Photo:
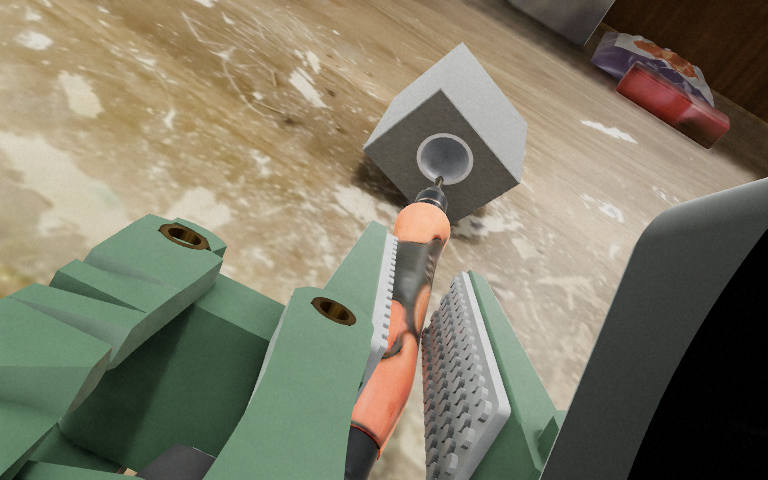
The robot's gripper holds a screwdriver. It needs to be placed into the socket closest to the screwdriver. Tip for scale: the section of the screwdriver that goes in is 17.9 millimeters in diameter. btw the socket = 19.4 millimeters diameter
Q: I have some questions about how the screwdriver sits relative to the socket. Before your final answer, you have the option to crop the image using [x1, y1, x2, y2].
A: [360, 50, 590, 280]
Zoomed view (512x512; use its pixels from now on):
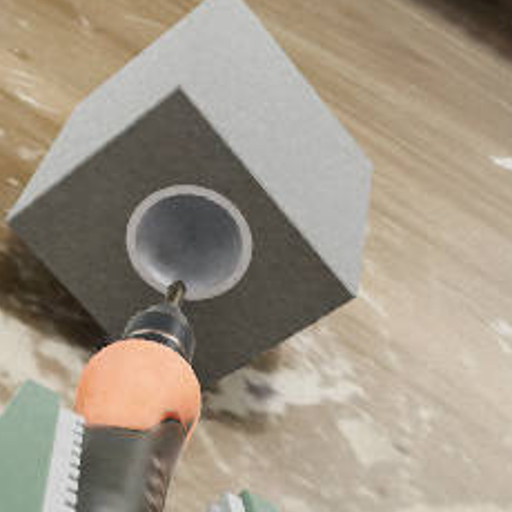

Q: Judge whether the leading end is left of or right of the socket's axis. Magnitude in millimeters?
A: right, 0.8 mm

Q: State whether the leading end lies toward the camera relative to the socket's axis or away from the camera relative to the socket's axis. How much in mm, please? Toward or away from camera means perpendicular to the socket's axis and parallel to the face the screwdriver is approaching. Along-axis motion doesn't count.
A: toward, 4.1 mm

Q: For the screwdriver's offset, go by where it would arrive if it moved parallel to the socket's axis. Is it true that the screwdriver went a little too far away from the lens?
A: No

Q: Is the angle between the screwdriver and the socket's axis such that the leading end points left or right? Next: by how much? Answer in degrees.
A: 0.0 degrees

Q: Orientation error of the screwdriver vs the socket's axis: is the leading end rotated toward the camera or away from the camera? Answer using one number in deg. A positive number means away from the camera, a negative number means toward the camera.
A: -1.1
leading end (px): [180, 281]
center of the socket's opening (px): [188, 244]
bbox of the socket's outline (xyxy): [135, 194, 242, 291]
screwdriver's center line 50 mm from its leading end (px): [115, 465]
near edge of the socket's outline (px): [204, 197]
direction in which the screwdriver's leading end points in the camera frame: [0.25, -0.58, 0.78]
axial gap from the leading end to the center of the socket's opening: 20.6 mm
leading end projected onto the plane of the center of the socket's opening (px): [199, 225]
